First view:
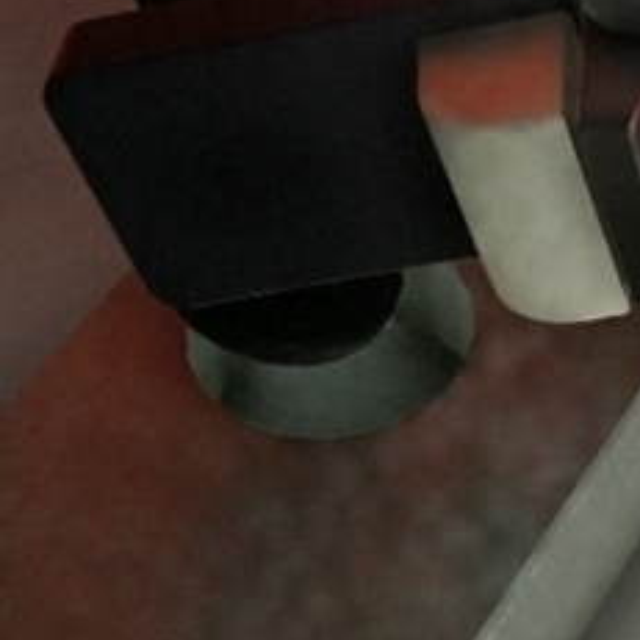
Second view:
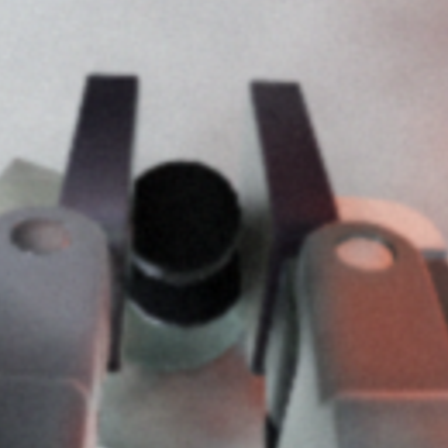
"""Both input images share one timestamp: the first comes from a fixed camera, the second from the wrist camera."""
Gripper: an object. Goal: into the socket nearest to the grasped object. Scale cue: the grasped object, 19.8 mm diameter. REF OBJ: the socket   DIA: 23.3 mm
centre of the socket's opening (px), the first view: [331, 327]
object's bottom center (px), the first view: [276, 278]
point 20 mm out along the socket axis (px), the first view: [299, 158]
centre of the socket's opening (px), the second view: [172, 305]
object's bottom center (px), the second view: [184, 269]
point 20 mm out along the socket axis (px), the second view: [160, 220]
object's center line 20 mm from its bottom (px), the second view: [180, 218]
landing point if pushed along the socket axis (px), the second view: [186, 283]
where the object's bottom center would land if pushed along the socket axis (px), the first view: [283, 308]
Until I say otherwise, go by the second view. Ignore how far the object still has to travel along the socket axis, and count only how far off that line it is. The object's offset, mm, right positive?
3 mm
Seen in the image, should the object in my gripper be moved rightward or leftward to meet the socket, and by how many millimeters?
Leftward, 3 mm
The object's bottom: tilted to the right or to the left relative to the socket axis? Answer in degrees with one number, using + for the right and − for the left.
0
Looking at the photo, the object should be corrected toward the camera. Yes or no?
Yes
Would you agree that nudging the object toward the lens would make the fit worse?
No
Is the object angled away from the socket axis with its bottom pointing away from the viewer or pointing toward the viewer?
away
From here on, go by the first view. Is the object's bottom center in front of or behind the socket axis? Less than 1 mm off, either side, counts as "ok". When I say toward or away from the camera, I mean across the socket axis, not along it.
behind
